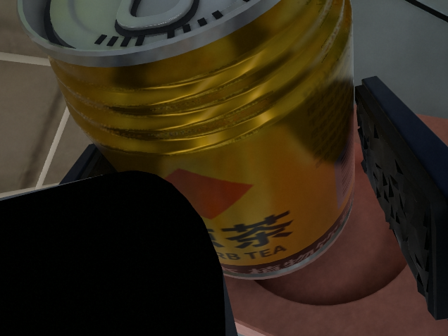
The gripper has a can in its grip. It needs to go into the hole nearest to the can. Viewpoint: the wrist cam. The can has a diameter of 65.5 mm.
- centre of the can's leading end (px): (258,190)
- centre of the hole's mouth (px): (317,211)
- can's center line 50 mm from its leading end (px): (221,93)
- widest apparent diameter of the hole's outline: 194 px
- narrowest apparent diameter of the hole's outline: 167 px
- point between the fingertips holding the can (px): (236,157)
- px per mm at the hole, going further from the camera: 2.4
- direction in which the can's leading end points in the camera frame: [0.26, 0.54, 0.80]
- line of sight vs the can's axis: 32 degrees

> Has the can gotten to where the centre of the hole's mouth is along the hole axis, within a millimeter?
no
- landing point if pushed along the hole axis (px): (264,208)
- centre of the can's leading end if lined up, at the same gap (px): (314,192)

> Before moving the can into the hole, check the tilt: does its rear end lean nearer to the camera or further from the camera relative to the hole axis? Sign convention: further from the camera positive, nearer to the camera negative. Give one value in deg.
-2

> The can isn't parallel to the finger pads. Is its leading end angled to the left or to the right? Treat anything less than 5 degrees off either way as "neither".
neither

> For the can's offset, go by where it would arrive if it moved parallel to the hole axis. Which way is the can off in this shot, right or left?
It's off to the left.

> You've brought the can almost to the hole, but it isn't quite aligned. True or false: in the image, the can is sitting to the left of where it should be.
True

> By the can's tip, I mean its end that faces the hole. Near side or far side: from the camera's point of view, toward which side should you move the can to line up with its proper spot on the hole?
Near side

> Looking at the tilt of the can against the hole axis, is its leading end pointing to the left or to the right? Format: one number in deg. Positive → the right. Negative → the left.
1

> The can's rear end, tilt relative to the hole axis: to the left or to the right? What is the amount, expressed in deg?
left, 1 degree
